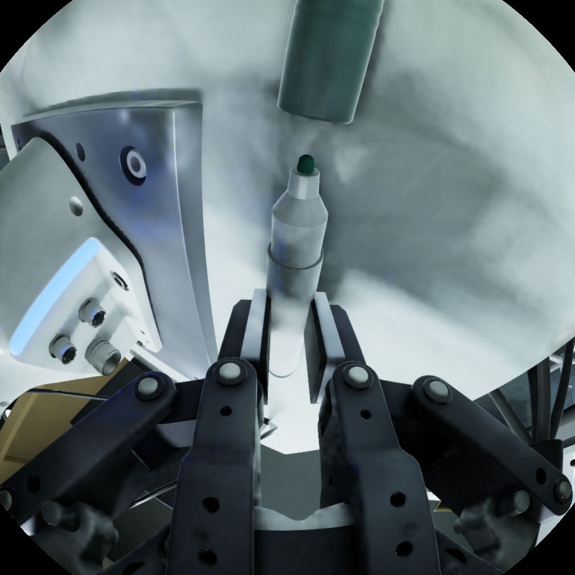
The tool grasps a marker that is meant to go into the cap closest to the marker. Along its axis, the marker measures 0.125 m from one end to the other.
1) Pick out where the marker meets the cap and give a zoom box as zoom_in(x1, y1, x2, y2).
zoom_in(190, 50, 370, 230)
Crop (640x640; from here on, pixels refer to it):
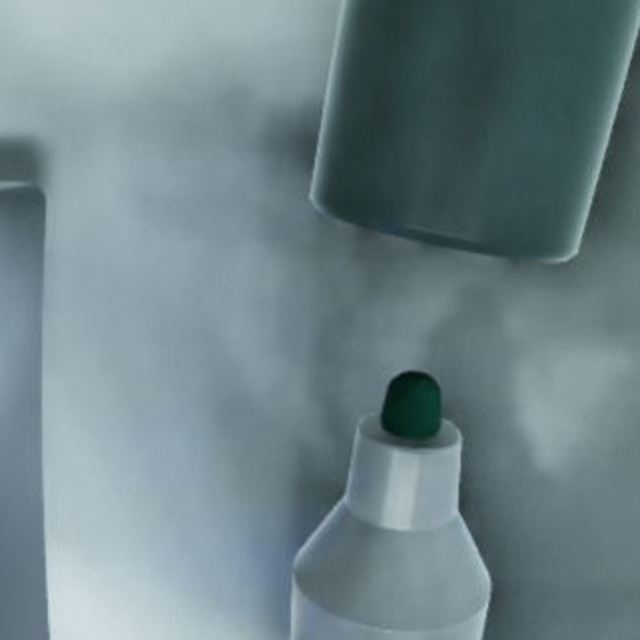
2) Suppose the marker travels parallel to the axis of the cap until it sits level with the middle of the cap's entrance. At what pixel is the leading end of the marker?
[447, 231]
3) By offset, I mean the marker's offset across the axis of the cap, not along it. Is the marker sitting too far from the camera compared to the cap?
No
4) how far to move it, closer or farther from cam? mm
farther, 2.7 mm
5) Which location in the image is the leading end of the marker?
[416, 373]
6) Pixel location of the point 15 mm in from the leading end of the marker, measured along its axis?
[393, 561]
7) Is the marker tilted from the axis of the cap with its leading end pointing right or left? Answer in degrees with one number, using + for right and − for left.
-5
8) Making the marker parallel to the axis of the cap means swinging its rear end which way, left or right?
left
